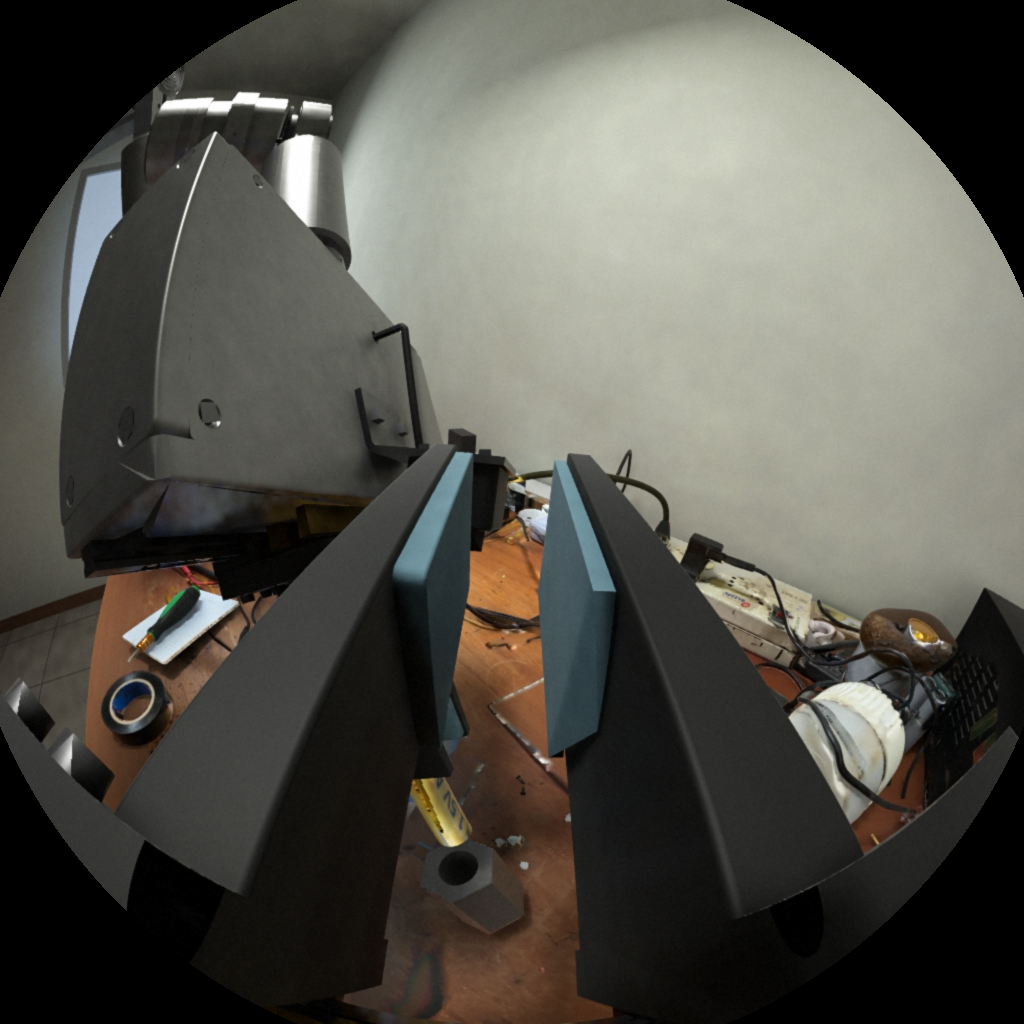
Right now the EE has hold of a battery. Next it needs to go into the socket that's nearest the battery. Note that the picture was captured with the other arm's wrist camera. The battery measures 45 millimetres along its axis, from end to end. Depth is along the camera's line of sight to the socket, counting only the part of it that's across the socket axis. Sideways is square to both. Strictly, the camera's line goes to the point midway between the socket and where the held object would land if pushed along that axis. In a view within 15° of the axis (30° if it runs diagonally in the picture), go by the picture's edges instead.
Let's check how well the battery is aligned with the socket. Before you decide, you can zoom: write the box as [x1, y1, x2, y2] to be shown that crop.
[370, 730, 560, 920]
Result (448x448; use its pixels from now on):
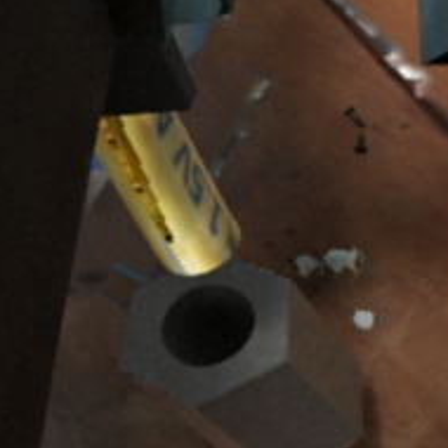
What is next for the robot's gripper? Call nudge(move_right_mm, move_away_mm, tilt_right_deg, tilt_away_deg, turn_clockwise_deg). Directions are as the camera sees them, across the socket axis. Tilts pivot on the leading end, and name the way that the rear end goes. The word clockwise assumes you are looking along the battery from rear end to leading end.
nudge(-8.3, 6.7, -6, -9, 0)
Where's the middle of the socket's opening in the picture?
x=204, y=325
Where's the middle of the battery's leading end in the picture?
x=198, y=246
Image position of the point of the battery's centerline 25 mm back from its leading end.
x=135, y=136
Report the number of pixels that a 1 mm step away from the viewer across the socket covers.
4.3
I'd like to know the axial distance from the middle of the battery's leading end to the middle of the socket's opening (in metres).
0.028 m
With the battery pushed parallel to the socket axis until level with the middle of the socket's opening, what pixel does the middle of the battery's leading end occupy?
x=262, y=321
